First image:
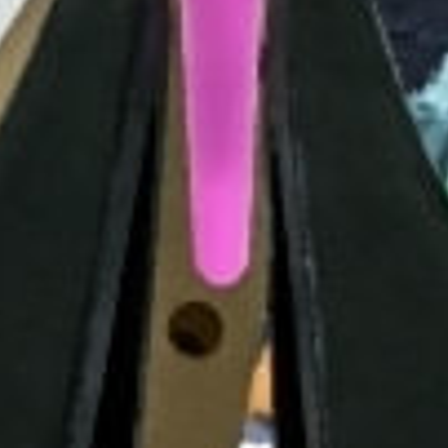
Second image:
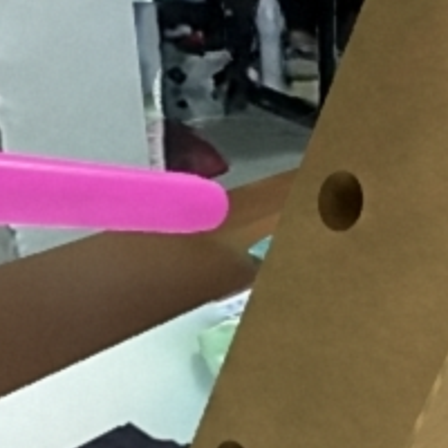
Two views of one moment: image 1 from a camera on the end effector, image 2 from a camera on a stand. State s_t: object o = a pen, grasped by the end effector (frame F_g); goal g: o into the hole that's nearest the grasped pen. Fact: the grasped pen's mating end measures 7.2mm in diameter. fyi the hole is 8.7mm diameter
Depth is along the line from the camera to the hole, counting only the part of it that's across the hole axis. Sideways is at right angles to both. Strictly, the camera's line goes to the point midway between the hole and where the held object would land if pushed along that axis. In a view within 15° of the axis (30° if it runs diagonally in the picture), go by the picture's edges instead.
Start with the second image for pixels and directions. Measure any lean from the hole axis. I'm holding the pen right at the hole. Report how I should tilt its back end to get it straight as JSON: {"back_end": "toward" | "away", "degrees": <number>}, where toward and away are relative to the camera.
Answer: {"back_end": "away", "degrees": 10}

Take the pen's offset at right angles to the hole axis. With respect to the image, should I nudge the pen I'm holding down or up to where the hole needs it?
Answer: up
